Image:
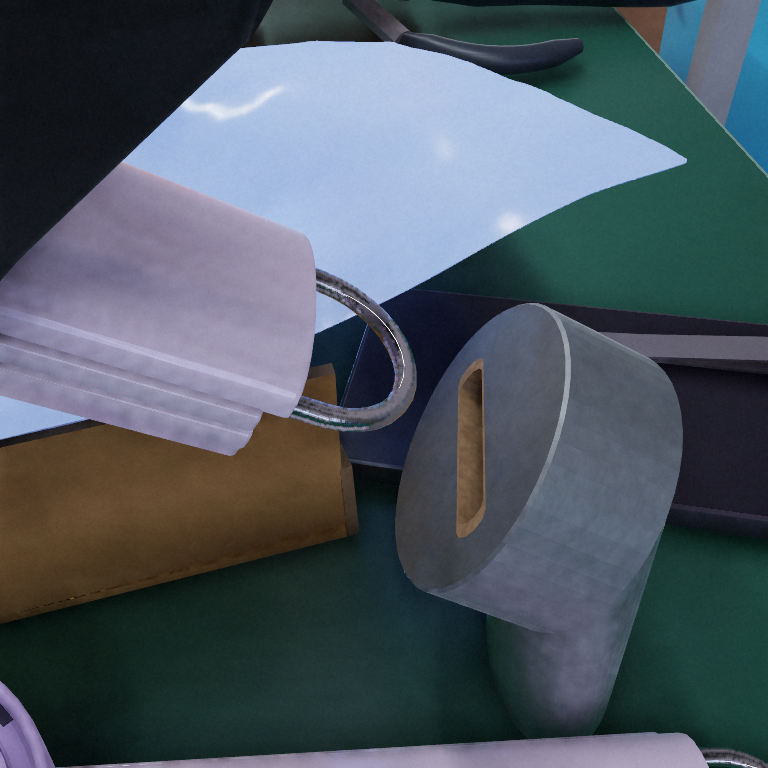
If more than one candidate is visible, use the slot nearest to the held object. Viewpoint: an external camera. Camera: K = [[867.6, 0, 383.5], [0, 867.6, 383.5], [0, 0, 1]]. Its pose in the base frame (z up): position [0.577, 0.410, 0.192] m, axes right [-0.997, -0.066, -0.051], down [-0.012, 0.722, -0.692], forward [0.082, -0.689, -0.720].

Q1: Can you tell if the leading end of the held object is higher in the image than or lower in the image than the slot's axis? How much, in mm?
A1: higher, 6.7 mm
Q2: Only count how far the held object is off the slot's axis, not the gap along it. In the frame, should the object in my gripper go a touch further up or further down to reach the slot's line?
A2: down
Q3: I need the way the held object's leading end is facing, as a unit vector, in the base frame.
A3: [-0.83, -0.15, -0.54]
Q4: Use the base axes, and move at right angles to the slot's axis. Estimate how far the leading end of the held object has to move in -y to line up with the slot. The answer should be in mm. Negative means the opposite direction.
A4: 4.2
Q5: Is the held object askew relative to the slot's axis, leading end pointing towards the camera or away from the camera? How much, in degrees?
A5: away, 7 deg
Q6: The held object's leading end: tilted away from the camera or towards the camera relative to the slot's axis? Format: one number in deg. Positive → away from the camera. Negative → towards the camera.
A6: 7
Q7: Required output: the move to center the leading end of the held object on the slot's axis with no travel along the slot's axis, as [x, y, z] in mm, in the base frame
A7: [7.1, -4.2, -11.1]
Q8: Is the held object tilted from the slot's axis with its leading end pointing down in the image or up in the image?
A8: up
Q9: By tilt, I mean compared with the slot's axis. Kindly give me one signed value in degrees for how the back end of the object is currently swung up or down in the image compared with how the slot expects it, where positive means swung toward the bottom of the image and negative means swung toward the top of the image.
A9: +5°
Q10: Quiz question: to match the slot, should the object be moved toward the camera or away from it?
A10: Away from it
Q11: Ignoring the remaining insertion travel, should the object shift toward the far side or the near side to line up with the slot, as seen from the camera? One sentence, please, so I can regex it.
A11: It should shift toward the far side.
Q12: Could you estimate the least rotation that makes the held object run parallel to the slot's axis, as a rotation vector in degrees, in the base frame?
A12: [5, 1, -7]
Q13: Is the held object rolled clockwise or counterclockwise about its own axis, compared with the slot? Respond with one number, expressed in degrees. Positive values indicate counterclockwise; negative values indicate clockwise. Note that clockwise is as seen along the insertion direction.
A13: 1
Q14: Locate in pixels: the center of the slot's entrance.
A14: (470, 441)
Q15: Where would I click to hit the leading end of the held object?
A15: (414, 374)
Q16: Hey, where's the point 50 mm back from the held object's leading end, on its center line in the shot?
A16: (106, 271)
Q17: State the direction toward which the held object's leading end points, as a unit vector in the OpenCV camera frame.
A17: [0.86, 0.28, 0.42]
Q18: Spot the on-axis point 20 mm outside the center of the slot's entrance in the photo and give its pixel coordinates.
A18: (374, 400)
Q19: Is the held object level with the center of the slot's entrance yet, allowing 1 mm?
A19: no
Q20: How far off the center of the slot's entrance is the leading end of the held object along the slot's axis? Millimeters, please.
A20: 19.6 mm
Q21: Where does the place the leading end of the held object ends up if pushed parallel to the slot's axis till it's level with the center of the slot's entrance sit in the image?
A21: (514, 419)
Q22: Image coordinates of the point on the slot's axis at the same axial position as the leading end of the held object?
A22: (377, 401)
